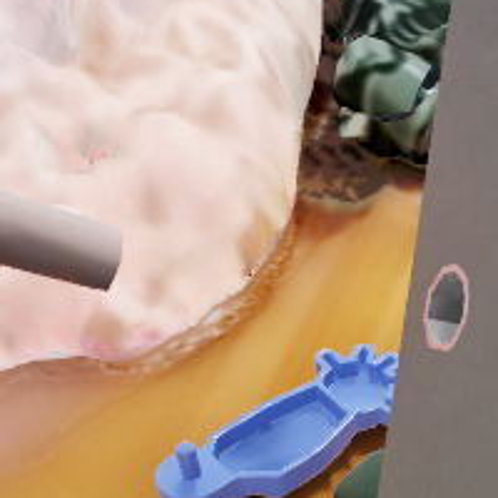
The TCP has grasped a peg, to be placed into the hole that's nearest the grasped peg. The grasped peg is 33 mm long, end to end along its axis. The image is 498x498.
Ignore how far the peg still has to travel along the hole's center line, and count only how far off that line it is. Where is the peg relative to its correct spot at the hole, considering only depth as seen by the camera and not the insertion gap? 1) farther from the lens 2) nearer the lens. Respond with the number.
1
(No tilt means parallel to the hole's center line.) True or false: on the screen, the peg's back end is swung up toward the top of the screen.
True
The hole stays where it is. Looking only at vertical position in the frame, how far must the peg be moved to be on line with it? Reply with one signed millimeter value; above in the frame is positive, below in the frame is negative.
+2.1 mm
